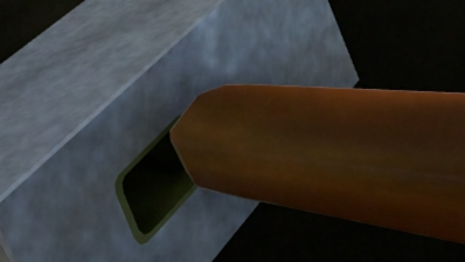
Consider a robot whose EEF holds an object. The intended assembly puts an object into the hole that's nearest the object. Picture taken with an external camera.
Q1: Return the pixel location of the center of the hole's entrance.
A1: [163, 177]
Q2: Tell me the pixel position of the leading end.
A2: [191, 131]
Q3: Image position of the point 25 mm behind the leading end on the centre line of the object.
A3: [400, 158]
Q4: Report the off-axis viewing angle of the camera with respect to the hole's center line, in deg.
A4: 46 degrees
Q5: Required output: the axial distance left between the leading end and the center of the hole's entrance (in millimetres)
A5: 6.1 mm
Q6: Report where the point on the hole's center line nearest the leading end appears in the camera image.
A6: [201, 183]
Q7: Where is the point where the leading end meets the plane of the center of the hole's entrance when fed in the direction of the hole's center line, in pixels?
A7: [153, 127]
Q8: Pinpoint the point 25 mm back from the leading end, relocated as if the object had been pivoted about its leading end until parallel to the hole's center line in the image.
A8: [397, 154]
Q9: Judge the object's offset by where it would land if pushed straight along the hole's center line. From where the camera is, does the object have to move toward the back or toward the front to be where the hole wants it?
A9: back
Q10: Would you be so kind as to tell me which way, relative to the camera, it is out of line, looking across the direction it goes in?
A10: Toward the camera
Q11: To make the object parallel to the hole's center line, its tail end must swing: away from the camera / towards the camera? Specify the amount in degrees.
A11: Towards, 1 degree
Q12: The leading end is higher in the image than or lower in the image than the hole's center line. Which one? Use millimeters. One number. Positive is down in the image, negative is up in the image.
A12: -5.6
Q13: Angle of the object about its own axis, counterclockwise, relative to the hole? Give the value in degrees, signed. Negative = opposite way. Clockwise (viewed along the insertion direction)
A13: 6
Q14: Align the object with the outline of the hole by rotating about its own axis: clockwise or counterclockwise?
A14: Clockwise
